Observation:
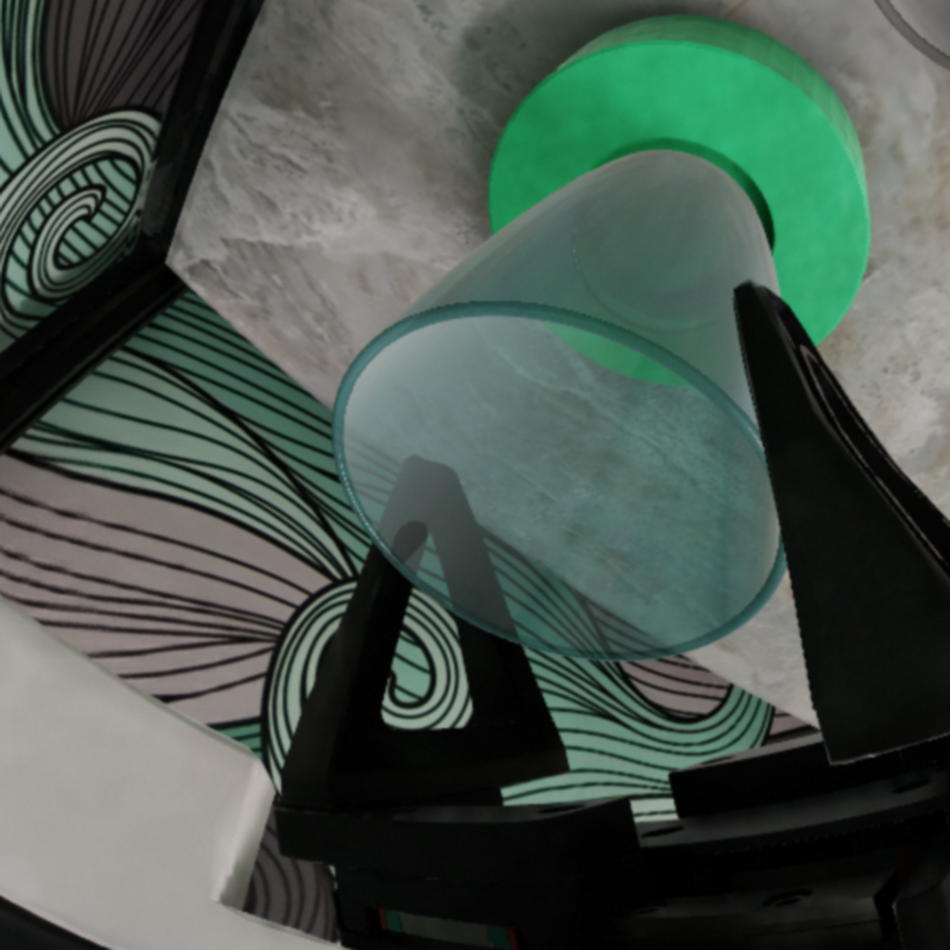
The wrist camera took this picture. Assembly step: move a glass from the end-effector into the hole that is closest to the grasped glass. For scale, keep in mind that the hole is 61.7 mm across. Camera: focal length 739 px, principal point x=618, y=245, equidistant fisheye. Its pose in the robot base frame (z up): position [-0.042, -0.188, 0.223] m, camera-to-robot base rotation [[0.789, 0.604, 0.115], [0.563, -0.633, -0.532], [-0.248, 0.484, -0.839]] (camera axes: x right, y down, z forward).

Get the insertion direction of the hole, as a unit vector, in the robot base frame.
[0.00, 0.00, -1.00]

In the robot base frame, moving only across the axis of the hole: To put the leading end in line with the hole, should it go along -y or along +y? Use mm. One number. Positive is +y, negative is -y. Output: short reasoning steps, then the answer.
Move right ≈ 0.5 mm, along [0.95, 0.32, 0.00]
Move to the far side ≈ -0.3 mm, along [0.32, -0.95, 0.00]
y: 0.5 × 0.32 + -0.3 × -0.95 = 0.4 mm
So: 0.4

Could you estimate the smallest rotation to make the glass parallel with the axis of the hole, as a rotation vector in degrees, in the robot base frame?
[5, 2, 0]

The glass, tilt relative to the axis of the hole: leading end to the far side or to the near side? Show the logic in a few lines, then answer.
If it were straight, the glass would be seen about 31° from end-on
It's seen about 25° from end-on
Its back end leans 31 - 25 = 6° to the near side, so its leading end points to the far side
So: far side

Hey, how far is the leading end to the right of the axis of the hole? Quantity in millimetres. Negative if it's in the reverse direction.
-0.5
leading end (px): x=666, y=240
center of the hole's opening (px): x=670, y=235
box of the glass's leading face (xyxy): [574, 148, 762, 323]
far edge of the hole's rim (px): x=639, y=312
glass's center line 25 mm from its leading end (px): x=650, y=278
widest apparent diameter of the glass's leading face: 191 px
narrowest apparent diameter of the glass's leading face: 172 px
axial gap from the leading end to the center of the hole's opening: 3.3 mm
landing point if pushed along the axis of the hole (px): x=668, y=235
